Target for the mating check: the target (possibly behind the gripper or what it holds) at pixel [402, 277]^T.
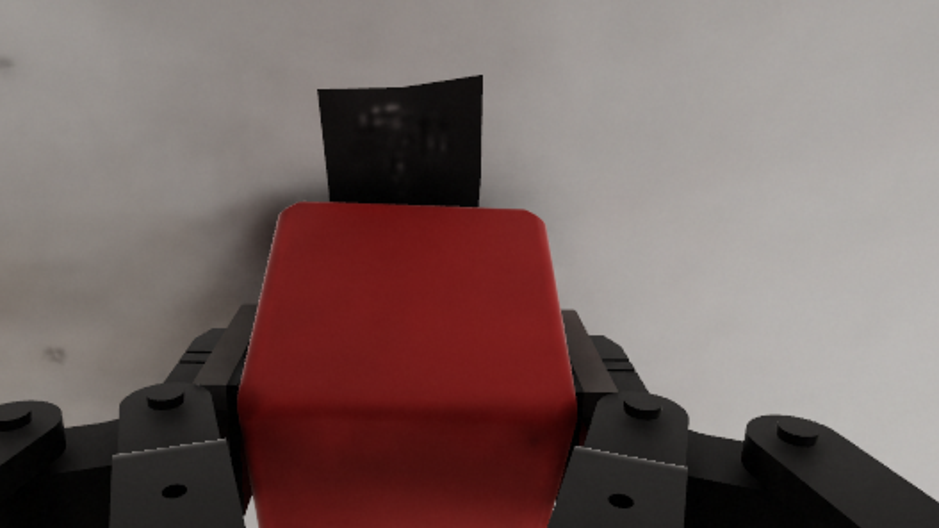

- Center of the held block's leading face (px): (409, 294)
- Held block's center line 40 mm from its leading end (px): (404, 463)
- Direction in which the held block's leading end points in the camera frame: [0.02, -0.66, 0.75]
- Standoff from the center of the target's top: 6.7 mm
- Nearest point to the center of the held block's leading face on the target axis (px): (408, 297)
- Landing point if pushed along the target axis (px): (403, 274)

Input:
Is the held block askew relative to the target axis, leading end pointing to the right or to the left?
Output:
Right

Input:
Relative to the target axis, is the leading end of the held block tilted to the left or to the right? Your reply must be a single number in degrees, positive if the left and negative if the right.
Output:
-12

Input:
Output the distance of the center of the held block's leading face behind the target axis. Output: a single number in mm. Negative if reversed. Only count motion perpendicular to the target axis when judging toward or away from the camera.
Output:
-0.5

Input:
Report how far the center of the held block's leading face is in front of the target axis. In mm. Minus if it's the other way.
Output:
0.5

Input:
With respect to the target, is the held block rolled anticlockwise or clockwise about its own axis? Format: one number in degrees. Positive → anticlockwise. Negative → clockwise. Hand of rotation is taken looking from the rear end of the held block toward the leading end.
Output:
0

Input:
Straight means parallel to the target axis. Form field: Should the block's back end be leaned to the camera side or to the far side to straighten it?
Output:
The back end should be leaned 3° to the camera side.

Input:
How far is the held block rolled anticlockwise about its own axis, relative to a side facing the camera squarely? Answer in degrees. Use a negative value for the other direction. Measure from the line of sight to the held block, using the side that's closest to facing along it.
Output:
-1

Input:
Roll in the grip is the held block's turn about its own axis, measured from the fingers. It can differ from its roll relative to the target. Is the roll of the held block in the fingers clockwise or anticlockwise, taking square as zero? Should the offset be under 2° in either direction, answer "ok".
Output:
ok
